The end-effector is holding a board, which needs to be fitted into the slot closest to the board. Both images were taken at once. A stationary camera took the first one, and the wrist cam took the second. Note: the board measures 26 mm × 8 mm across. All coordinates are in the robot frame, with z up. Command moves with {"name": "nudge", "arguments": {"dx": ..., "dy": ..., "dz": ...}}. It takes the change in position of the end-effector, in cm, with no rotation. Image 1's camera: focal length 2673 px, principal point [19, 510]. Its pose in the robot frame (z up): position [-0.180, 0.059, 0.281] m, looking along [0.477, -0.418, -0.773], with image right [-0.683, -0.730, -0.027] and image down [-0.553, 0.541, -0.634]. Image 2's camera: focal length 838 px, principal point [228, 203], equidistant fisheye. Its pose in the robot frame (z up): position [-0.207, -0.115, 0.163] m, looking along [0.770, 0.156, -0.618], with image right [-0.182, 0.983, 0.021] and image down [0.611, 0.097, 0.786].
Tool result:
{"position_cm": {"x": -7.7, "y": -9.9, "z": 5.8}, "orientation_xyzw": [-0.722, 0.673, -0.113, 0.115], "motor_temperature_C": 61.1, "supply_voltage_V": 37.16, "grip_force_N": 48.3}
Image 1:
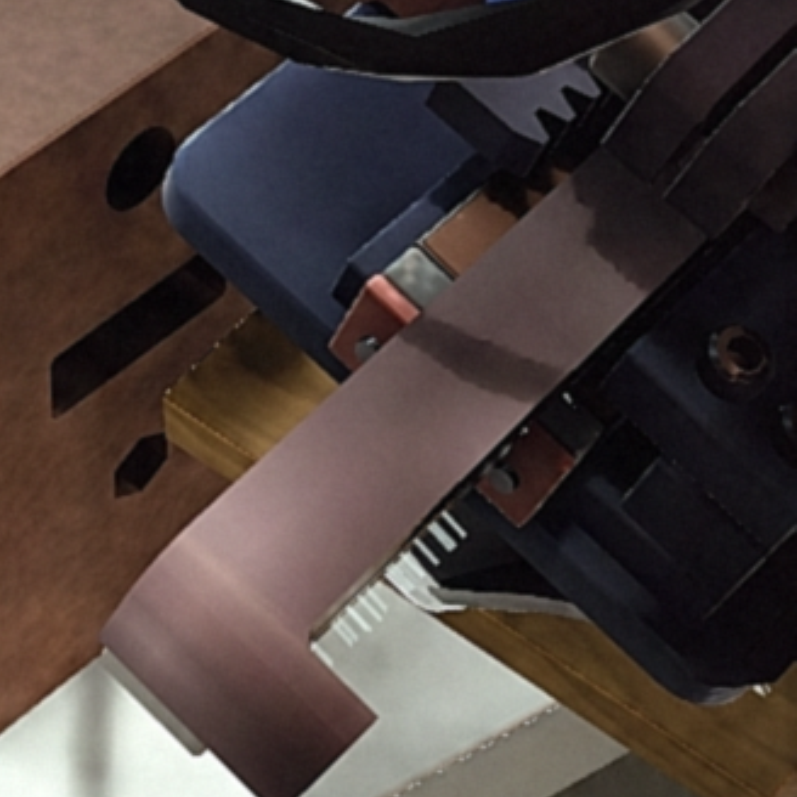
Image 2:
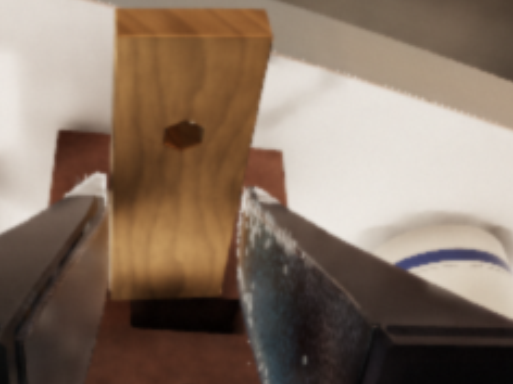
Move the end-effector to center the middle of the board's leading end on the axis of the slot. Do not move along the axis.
{"name": "nudge", "arguments": {"dx": 0.0, "dy": 0.7, "dz": 0.2}}
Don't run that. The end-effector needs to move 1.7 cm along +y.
{"name": "nudge", "arguments": {"dx": 0.0, "dy": 1.7, "dz": 0.0}}
